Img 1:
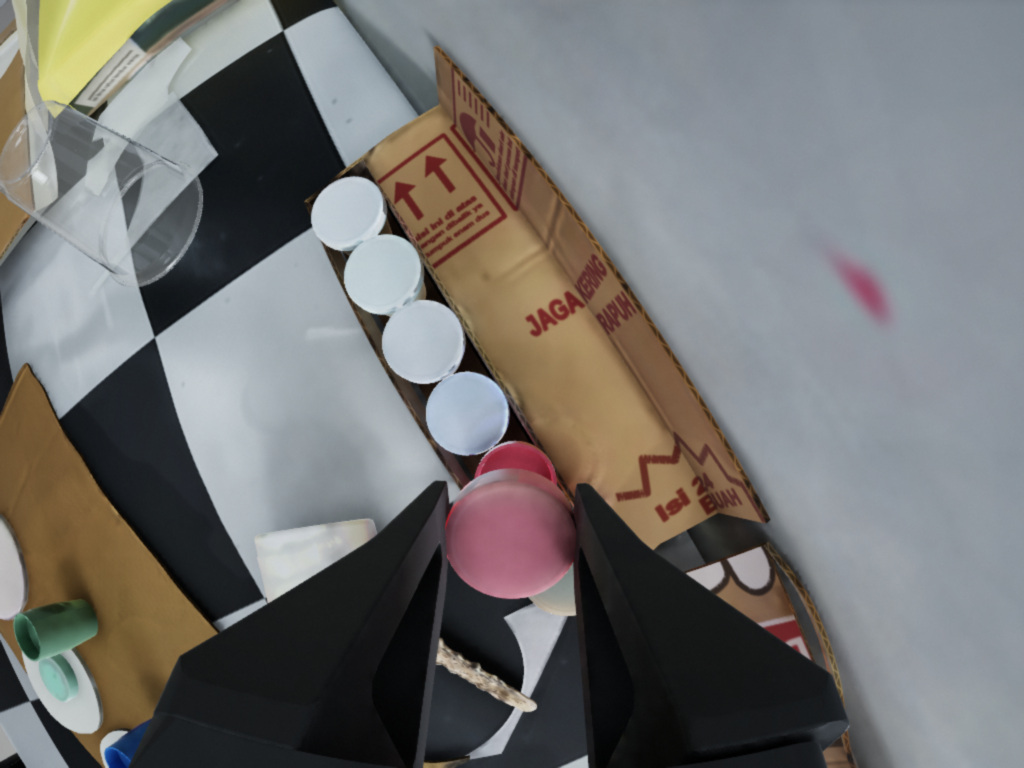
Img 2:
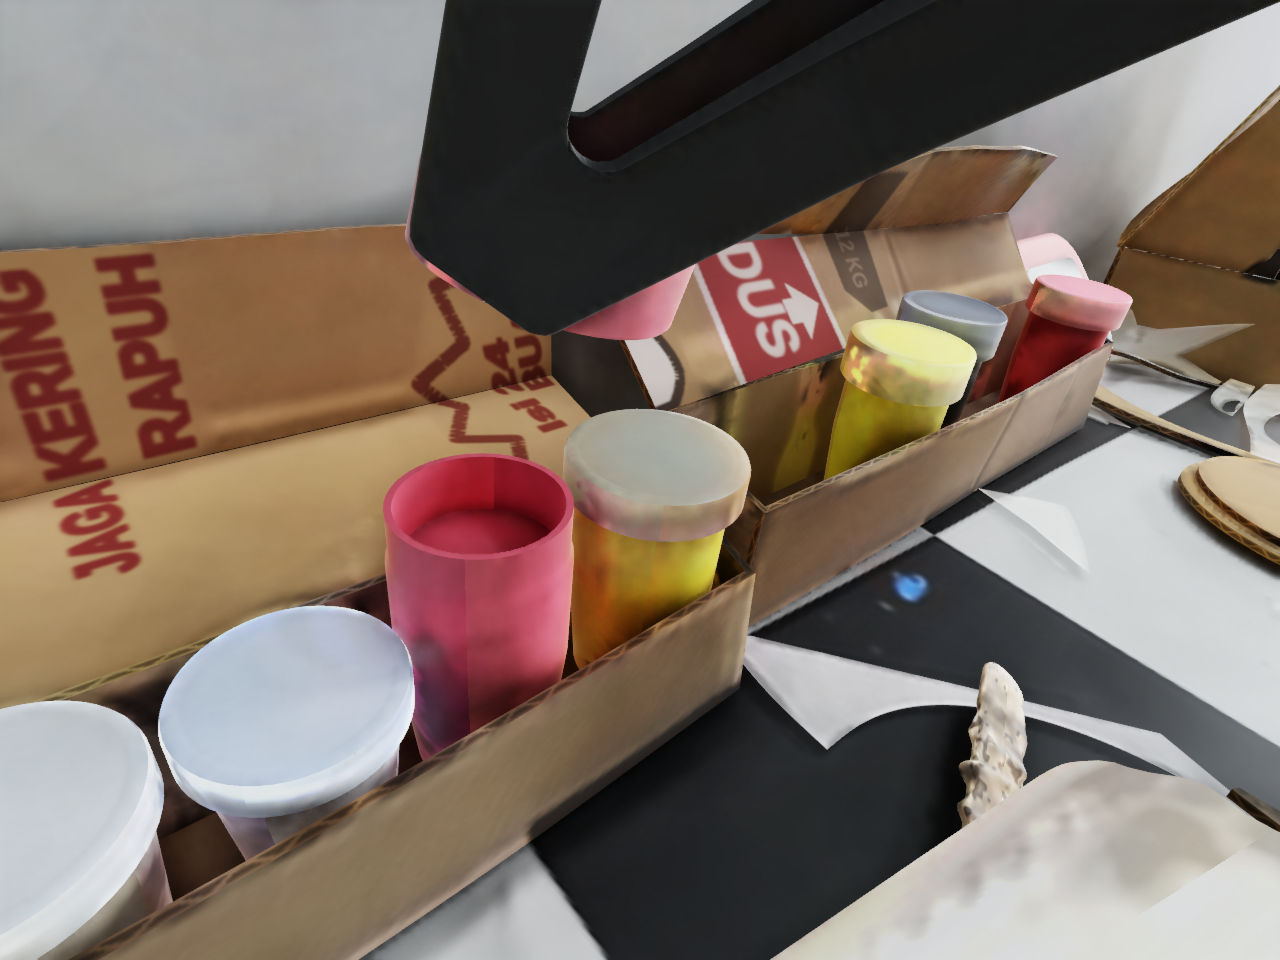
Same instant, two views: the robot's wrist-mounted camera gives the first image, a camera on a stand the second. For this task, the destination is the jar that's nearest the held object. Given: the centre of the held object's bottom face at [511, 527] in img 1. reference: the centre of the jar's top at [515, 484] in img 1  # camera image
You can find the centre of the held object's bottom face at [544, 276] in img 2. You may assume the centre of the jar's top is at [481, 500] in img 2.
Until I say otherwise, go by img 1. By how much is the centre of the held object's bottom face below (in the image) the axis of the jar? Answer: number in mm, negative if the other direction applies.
7.4
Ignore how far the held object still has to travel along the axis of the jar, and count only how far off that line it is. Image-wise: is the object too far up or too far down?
Too far down
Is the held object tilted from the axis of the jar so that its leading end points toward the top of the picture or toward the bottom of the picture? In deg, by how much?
14 degrees up
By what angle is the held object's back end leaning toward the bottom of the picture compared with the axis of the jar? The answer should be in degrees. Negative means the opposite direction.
14
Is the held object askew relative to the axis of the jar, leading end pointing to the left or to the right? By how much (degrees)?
1 degree right
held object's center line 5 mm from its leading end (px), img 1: [511, 536]
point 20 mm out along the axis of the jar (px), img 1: [515, 492]
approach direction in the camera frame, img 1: [0.01, 0.10, 0.99]
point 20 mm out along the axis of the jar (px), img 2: [478, 362]
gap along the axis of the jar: 31.1 mm
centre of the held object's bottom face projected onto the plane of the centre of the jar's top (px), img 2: [536, 504]
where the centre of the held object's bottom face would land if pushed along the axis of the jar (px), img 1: [512, 509]
